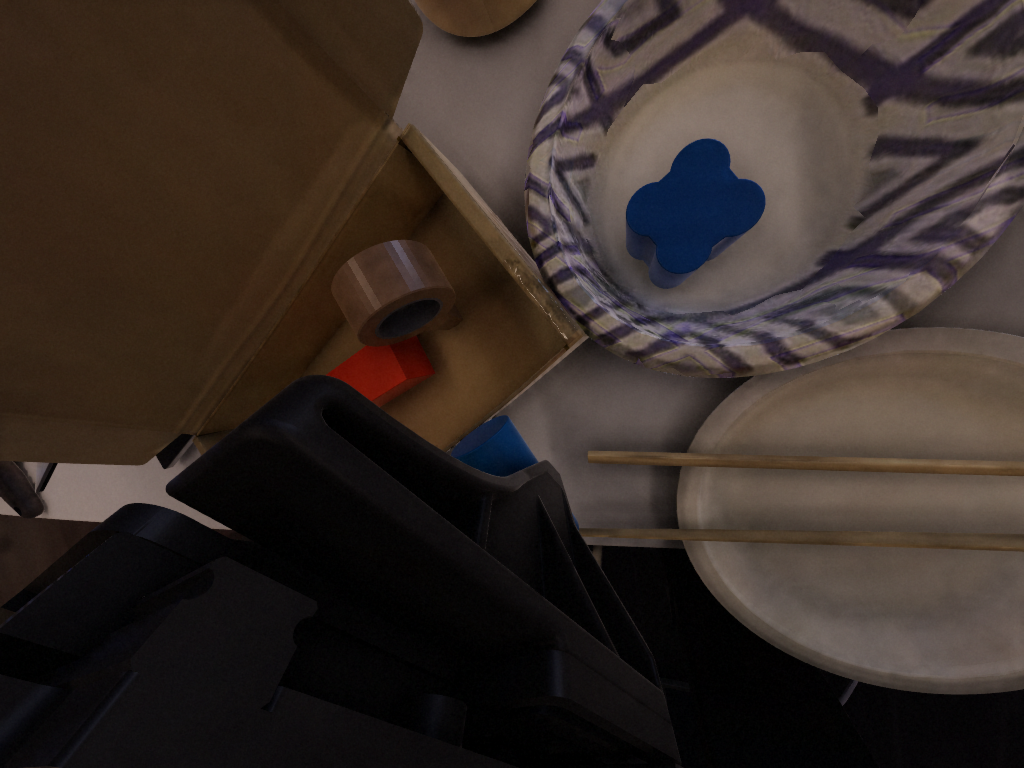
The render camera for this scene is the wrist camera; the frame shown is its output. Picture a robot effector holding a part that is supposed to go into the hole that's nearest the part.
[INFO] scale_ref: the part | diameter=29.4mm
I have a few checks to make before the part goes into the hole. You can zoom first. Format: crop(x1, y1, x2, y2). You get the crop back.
crop(290, 230, 590, 530)
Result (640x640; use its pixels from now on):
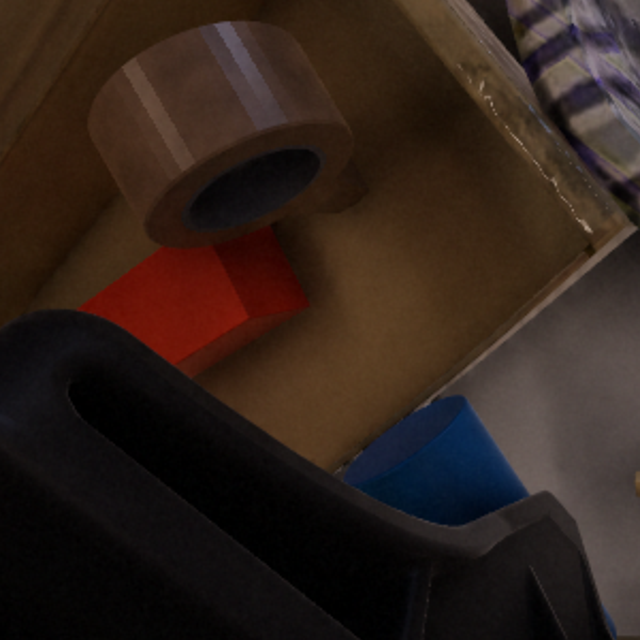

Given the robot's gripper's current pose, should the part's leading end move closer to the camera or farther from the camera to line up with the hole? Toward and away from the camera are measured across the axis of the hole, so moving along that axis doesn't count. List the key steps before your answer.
Leading end at [403, 437], hole at [256, 190]
Gap along the axis ≈ 61.5 mm
Pushed straight in, it lands at [251, 175]
Its miss has a component of 16.3 px closer to the camera
Scale that way ≈ 1.9 px/mm
Offset = 16.3 / 1.9 = 8.6 mm
Answer: farther

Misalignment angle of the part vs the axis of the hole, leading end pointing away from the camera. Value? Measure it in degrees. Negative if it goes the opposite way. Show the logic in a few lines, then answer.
If it were straight, the part would be seen about 93° from end-on
It's seen about 104° from end-on
Its tail end leans 104 - 93 = 11° farther from the camera, so its leading end points closer to the camera
Answer: -11

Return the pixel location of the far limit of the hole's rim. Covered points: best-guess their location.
[269, 211]

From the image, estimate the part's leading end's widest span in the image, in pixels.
150

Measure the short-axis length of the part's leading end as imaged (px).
36

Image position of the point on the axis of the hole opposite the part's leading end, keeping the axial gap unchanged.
[400, 437]
